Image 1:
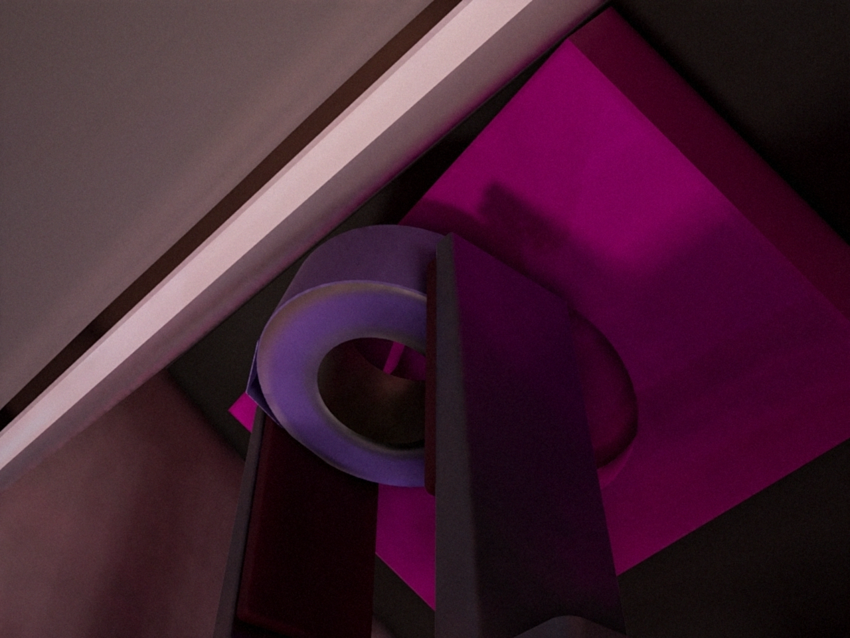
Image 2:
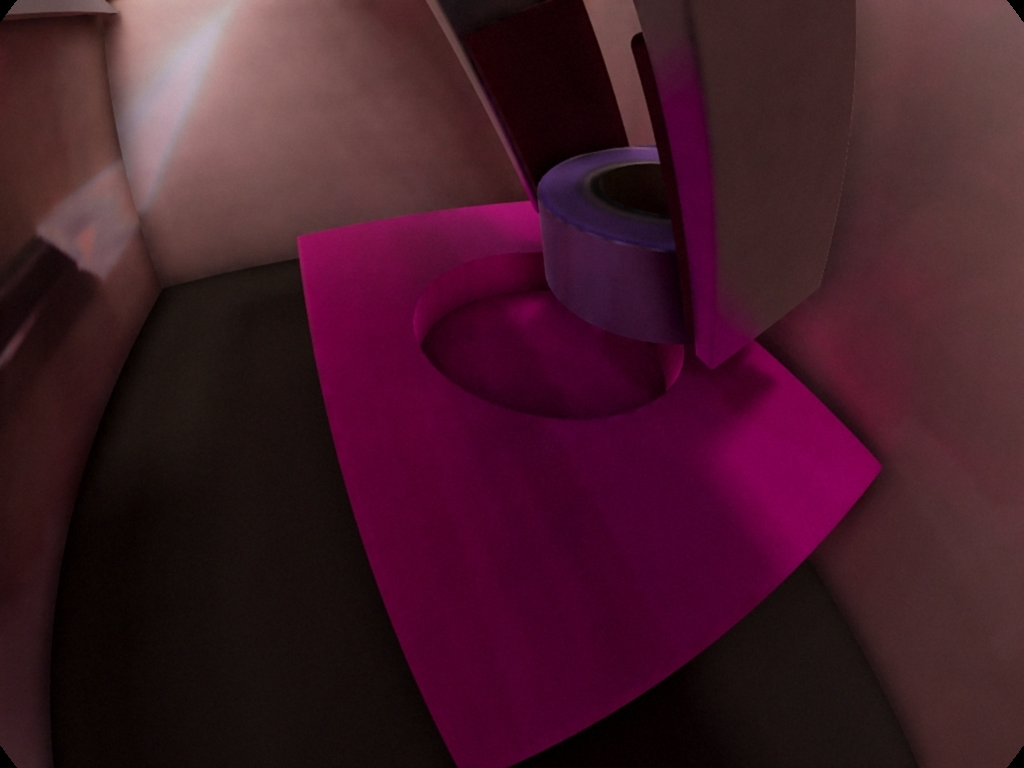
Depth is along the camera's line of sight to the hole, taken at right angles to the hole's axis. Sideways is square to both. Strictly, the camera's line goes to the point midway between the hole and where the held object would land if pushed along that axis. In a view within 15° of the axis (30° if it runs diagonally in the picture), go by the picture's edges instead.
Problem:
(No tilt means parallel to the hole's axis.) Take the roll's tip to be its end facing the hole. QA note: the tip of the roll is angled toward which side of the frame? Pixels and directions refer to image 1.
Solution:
Left
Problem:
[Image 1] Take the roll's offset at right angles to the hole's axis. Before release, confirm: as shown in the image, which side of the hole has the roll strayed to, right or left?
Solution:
Left
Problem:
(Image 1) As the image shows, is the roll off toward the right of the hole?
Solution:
No
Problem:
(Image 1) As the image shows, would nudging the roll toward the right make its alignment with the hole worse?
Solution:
No
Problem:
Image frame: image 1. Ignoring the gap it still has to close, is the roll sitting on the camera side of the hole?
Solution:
Yes
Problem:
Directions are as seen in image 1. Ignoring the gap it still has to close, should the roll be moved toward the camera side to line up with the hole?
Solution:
No
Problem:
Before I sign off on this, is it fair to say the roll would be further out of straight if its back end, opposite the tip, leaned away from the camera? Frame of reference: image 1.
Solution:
Yes
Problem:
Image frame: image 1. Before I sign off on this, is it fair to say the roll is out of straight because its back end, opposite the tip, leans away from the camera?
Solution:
Yes
